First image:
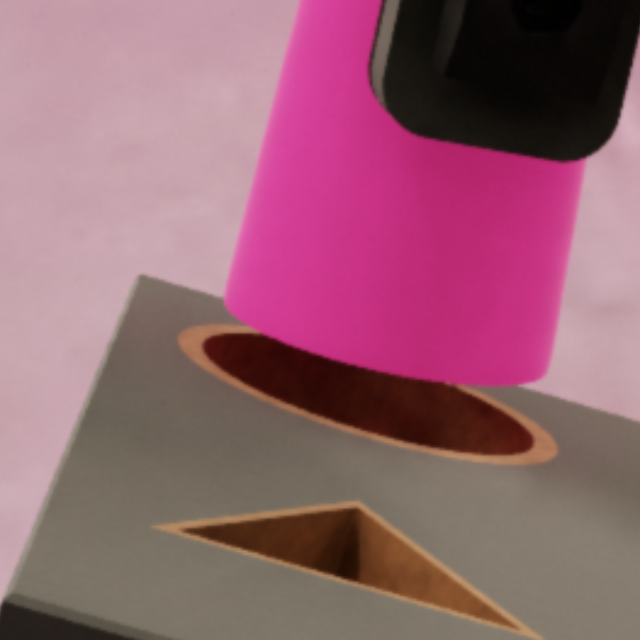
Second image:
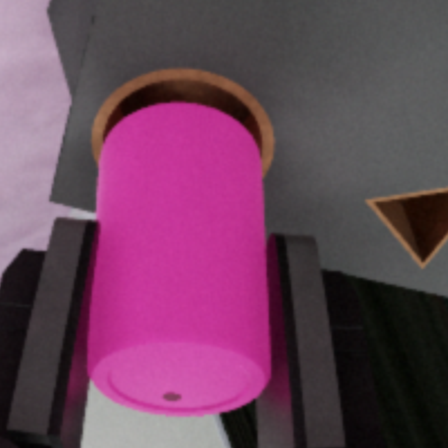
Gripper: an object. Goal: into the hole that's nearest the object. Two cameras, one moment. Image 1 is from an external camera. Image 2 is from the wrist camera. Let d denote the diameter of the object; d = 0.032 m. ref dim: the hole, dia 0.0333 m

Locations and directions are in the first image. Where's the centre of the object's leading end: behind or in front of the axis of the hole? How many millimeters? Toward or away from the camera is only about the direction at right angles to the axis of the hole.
0.2 mm behind
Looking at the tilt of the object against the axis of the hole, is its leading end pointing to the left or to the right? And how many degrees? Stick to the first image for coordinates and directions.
4° right
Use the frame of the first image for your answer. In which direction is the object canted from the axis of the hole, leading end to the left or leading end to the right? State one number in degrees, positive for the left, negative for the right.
-4
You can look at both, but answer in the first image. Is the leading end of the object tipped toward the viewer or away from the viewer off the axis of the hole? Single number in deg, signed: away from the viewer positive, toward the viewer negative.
2
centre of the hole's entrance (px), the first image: [369, 392]
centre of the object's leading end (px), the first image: [386, 333]
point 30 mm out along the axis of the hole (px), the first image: [460, 92]
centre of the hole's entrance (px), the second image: [182, 148]
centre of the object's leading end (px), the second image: [180, 166]
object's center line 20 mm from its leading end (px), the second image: [177, 243]
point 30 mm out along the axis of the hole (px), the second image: [177, 254]
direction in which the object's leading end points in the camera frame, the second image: [0.01, -0.71, 0.70]
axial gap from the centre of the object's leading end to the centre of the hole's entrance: 6.0 mm
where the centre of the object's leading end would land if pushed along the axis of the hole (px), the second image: [181, 148]
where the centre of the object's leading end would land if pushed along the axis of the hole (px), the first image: [368, 392]
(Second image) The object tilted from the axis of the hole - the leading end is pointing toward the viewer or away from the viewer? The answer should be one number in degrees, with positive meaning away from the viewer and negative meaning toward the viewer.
-5
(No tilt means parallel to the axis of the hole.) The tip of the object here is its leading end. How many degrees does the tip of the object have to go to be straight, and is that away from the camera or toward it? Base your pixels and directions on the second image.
5°, away from the camera
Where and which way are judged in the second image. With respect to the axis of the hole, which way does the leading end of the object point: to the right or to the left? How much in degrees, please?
0°
